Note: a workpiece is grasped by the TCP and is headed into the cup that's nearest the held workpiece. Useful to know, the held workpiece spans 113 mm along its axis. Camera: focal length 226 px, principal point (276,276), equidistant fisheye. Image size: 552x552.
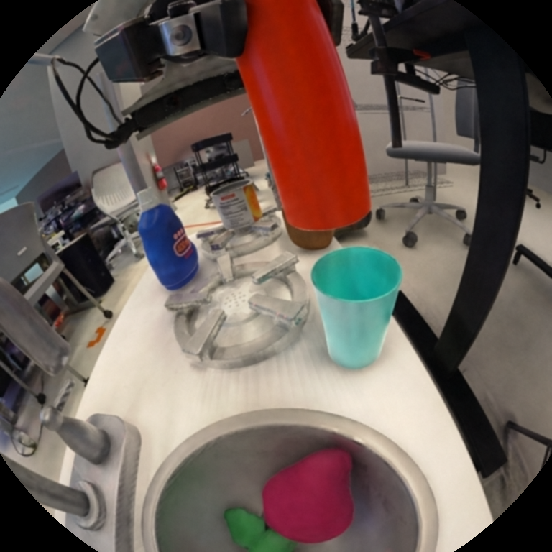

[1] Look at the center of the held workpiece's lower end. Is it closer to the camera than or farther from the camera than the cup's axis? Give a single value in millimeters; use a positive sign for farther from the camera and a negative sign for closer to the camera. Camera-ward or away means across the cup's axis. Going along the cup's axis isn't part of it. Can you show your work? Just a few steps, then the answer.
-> Leading end at (328,210), cup at (356,269)
Gap along the axis ≈ 35.9 mm
Pushed straight in, it lands at (335,279)
Its miss has a component of 9.3 px closer to the camera
Scale that way ≈ 1.19 px/mm
Offset = 9.3 / 1.19 = 7.8 mm
=> -7.8
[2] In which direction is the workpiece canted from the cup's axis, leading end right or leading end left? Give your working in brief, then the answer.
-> Leading end at (328,210)
50 mm back along its center line: (297,88)
If it were straight, that would be at (306,88)
The difference has a component of 7.6 px left
At about 2.81 px/mm, that's 7.6 / 2.81 = 2.7 mm
Its top leans asin(2.7 / 50) = 3° that way, so its leading end points right
=> right
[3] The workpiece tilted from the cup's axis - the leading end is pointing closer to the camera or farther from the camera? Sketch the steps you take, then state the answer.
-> If it were straight, the workpiece would be seen about 70° from end-on
It's seen about 67° from end-on
Its top leans 70 - 67 = 3° closer to the camera, so its leading end points farther from the camera
=> farther
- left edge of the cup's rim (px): (312,271)
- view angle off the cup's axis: 55 degrees
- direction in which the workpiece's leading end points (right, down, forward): [0.28, 0.76, 0.59]
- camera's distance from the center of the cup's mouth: 11.9 cm
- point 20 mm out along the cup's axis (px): (355,234)
